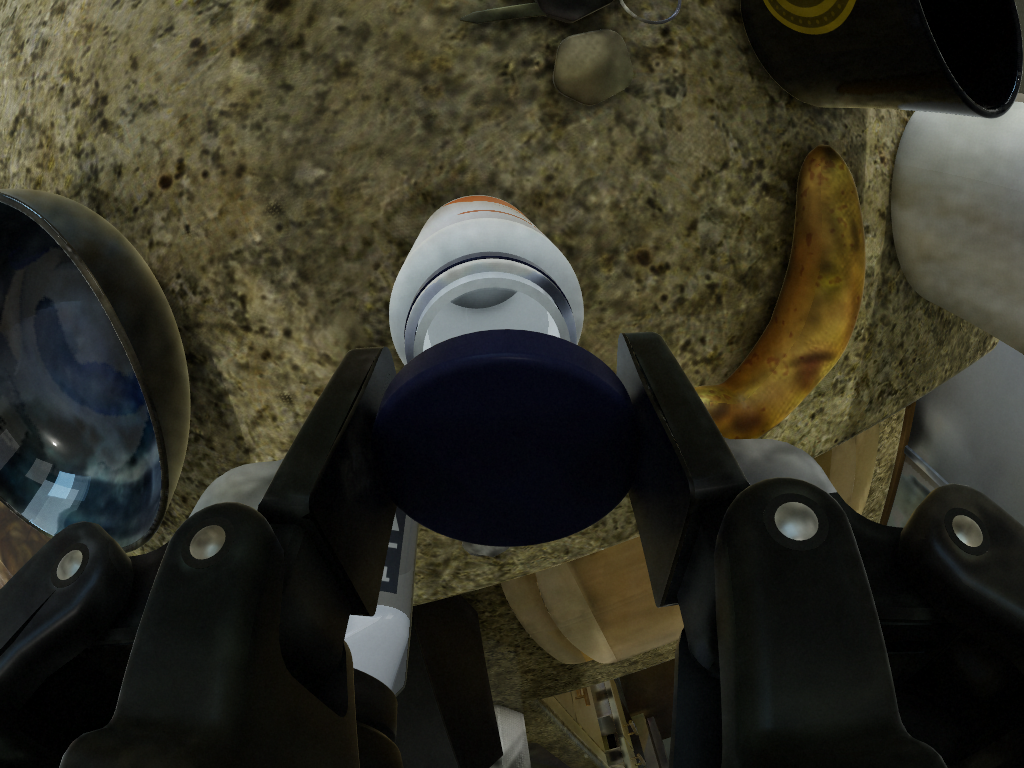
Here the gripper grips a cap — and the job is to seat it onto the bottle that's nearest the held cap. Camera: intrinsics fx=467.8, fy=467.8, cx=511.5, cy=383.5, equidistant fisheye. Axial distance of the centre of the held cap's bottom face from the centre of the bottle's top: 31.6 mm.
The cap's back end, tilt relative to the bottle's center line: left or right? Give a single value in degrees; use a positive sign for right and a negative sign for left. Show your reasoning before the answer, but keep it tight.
Leading end at (506, 441)
10 mm back along its center line: (506, 492)
If it were straight, that would be at (513, 484)
The difference has a component of 8.6 px left
At about 7.56 px/mm, that's 8.6 / 7.56 = 1.1 mm
Its back end leans asin(1.1 / 10) = 6° that way, so its leading end points right
Final answer: -6

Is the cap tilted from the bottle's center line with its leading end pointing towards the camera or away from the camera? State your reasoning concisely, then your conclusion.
If it were straight, the cap would be seen about 35° from end-on
It's seen about 44° from end-on
Its back end leans 44 - 35 = 9° away from the camera, so its leading end points towards the camera
Final answer: Towards

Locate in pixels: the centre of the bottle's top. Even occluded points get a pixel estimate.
(492, 354)

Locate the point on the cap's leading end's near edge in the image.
(486, 328)

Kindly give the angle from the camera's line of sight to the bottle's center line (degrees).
24

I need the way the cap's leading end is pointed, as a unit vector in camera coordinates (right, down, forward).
[-0.01, -0.60, 0.80]

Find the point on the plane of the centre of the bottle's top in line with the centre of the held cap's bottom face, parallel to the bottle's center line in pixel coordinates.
(492, 354)

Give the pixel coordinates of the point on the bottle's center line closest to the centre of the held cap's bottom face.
(506, 441)
